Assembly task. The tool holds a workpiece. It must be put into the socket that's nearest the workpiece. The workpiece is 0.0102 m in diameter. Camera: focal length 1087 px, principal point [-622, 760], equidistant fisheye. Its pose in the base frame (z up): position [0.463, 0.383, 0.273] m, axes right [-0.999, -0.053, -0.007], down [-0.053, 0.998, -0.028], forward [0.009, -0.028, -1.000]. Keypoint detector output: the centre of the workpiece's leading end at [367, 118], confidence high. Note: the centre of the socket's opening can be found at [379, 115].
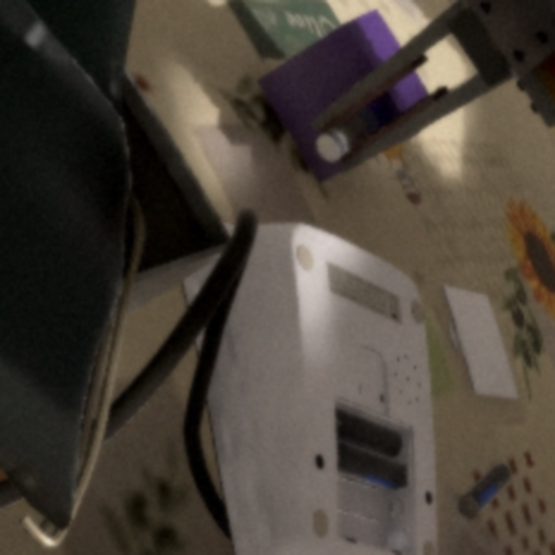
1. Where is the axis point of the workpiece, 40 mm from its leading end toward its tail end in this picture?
[331, 145]
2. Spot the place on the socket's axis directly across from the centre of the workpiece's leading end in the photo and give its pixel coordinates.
[377, 117]
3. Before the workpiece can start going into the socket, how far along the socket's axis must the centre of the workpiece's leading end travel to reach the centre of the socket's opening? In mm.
2 mm
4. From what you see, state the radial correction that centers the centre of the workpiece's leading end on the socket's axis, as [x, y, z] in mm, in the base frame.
[-1.0, 1.4, 4.3]
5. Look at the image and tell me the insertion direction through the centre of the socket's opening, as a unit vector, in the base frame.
[-0.81, -0.59, 0.00]
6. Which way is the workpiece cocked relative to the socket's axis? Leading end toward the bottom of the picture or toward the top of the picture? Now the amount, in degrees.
Up, 2°
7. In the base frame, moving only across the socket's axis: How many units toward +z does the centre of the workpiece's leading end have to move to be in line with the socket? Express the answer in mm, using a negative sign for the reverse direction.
4
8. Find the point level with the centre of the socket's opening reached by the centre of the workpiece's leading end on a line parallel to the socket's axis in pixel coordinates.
[369, 116]
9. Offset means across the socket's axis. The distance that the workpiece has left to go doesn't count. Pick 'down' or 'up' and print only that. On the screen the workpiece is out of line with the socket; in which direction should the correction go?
up
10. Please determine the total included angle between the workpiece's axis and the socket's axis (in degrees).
2°
